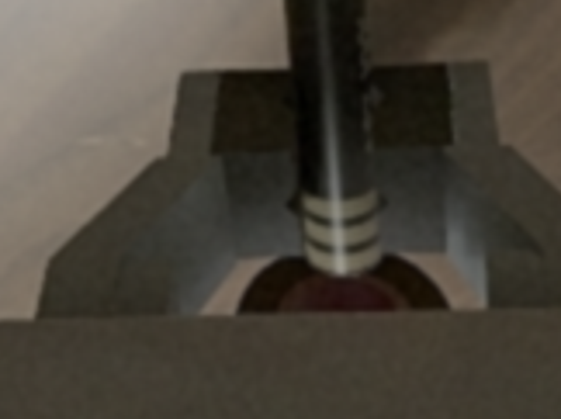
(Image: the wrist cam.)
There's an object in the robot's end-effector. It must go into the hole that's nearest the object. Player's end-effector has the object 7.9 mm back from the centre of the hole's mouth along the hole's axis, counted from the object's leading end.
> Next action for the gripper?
Tilt the object's rear end 7° right and 9° closer to the camera, pivoting on its leading end. Shift the object 3.5 mm closer to the camera. Then slide it straight in.
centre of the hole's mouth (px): [345, 322]
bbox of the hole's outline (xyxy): [290, 280, 401, 367]
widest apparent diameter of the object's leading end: 78 px
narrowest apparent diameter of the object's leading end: 47 px
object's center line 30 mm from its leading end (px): [330, 60]
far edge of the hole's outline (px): [348, 280]
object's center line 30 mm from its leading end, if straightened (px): [357, 84]
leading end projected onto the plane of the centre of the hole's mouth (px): [343, 301]
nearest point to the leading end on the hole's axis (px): [348, 280]
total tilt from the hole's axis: 12°
